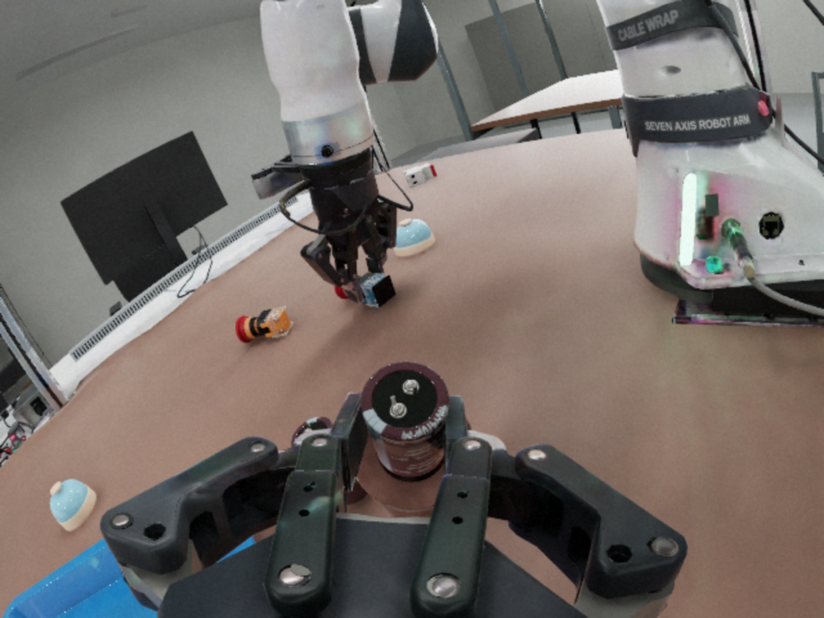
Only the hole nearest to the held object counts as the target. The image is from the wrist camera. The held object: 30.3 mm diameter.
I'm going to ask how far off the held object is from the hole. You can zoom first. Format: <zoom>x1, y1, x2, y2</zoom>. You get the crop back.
<zoom>330, 340, 500, 510</zoom>
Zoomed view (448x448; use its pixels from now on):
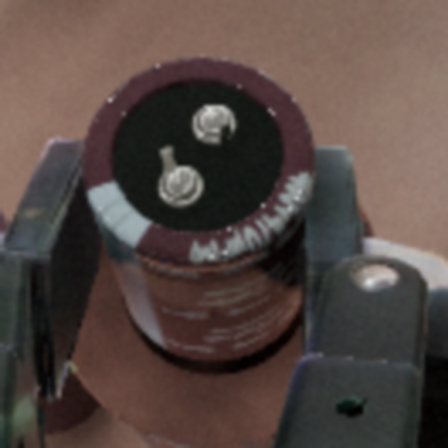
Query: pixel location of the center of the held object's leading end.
(214, 276)
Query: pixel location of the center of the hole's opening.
(215, 282)
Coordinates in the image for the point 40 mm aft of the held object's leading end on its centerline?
(199, 170)
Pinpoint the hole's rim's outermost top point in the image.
(215, 192)
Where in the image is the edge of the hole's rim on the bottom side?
(215, 375)
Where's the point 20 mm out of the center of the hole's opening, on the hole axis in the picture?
(210, 258)
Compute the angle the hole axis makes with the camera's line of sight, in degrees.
11°
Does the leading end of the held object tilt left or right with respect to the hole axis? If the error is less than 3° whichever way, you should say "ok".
ok
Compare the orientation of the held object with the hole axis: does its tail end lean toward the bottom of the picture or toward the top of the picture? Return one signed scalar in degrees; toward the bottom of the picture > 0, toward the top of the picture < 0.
-9
